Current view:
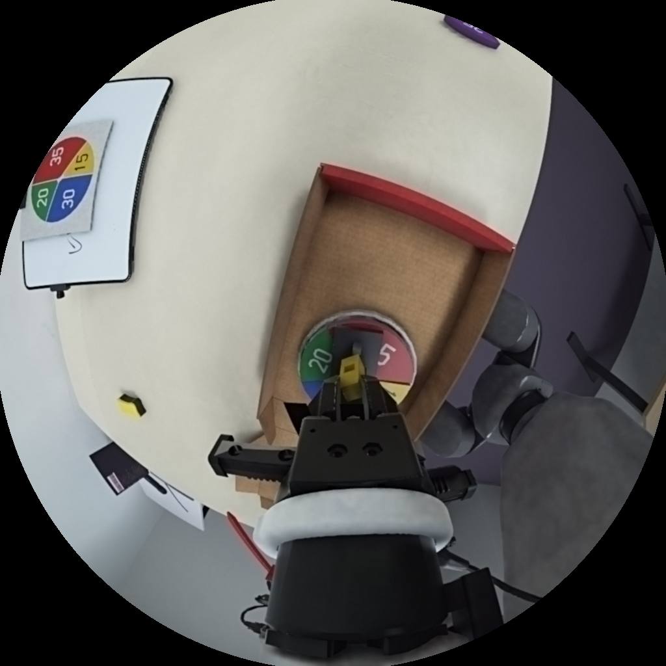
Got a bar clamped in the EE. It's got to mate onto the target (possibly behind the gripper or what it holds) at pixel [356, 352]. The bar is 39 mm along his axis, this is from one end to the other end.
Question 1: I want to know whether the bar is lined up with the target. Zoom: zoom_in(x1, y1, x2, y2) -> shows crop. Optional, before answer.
zoom_in(310, 310, 410, 410)
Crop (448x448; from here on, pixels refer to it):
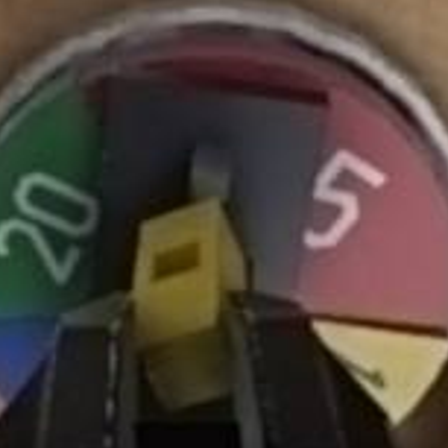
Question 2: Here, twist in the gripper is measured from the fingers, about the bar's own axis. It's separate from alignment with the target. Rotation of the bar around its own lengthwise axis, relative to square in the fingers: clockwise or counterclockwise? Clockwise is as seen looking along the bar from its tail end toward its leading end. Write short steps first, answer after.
Across its leading end, its midline runs from (156, 255) to (230, 229)
Square in the fingers, that would run from (153, 244) to (233, 241)
So it's rolled about 20° counterclockwise
Final answer: Counterclockwise
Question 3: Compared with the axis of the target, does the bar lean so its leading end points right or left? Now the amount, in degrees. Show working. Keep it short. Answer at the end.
Leading end at (193, 243)
30 mm back along its center line: (191, 336)
If it were straight, that would be at (184, 337)
The difference has a component of 6.8 px right
At about 6.65 px/mm, that's 6.8 / 6.65 = 1.0 mm
Its tail end leans asin(1.0 / 30) = 2° that way, so its leading end points left
Final answer: 2 degrees left
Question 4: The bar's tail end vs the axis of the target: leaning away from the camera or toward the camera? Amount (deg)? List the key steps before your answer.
If it were straight, the bar would be seen about 28° from end-on
It's seen about 28° from end-on
Its tail end leans 28 - 28 = 0°
Final answer: 0 degrees
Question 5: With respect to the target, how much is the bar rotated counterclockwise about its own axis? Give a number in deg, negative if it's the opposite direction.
+30
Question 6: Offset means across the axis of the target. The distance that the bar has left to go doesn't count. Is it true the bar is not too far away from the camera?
No
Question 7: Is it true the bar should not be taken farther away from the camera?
Yes
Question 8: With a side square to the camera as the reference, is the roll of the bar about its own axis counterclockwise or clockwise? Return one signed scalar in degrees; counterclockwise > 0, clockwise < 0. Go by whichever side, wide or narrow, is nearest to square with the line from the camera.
+23
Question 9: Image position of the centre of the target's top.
(210, 189)
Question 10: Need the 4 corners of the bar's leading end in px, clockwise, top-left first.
(141, 223), (216, 196), (244, 262), (171, 287)
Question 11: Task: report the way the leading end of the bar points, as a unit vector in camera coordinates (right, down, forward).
[0.09, -0.35, 0.93]
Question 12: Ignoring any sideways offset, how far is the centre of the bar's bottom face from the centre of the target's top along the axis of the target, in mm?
2.9 mm
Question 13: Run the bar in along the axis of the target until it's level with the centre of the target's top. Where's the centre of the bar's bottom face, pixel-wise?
(194, 235)
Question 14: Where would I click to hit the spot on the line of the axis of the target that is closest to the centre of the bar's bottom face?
(209, 196)
